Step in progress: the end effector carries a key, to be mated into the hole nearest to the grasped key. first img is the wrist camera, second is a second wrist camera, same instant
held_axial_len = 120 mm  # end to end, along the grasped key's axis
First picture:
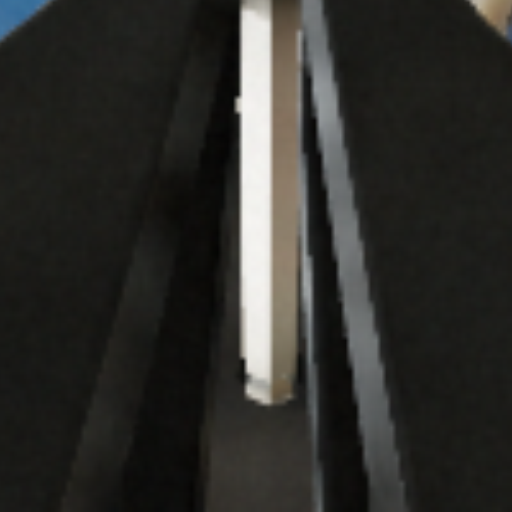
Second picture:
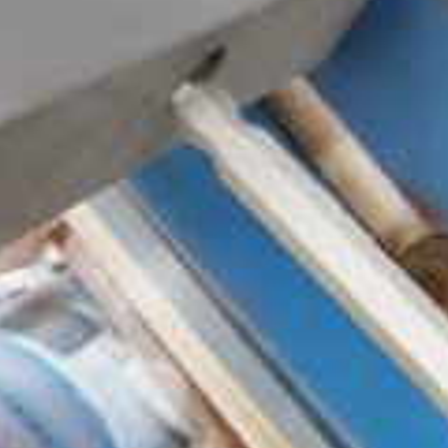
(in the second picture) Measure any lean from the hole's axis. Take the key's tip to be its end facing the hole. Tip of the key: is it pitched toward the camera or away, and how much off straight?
Away, 7°
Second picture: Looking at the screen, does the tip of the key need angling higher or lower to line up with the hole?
Lower
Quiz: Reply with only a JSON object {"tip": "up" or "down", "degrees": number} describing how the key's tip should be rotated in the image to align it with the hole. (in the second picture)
{"tip": "down", "degrees": 4}
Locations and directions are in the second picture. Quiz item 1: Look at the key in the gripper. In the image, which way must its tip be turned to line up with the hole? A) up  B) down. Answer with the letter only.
B
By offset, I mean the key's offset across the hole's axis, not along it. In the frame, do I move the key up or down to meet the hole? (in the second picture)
up
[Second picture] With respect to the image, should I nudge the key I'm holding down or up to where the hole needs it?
up
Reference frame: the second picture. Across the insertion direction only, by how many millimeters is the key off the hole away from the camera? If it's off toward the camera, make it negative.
-2.8 mm
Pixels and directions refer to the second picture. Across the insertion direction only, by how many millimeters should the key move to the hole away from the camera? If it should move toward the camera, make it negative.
+2.8 mm
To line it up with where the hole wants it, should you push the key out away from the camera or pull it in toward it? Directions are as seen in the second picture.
Push out
